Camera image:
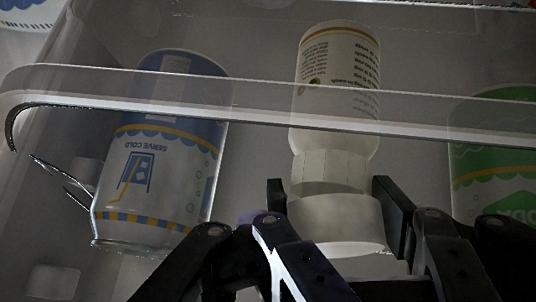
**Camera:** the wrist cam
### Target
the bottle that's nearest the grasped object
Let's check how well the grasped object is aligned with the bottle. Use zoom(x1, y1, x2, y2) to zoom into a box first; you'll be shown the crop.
zoom(250, 122, 430, 302)
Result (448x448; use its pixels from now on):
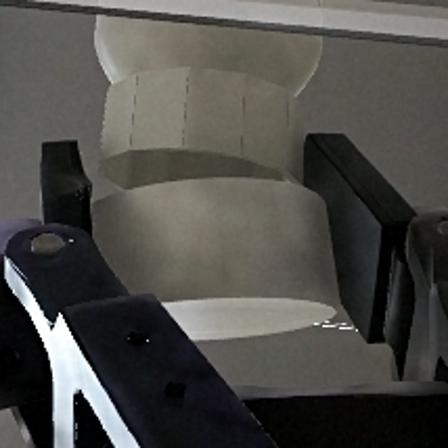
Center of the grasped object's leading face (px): [197, 216]
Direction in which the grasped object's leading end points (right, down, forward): [-0.03, -0.90, 0.43]
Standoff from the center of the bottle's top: 8 mm

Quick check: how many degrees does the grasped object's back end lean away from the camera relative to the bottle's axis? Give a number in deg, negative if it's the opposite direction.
-2

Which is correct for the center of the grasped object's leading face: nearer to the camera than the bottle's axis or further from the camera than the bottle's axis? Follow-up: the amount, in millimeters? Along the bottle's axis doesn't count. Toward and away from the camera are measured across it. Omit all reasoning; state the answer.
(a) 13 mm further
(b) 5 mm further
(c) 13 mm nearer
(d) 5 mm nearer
d

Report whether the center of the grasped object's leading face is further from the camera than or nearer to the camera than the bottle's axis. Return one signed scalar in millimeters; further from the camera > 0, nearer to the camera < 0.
-5
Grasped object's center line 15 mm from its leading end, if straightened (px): [190, 300]
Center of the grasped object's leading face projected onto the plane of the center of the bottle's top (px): [200, 174]
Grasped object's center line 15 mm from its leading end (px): [206, 300]

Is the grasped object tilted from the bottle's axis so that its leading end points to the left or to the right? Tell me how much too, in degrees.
Left, 10°

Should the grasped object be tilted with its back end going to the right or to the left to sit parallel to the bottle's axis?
Left
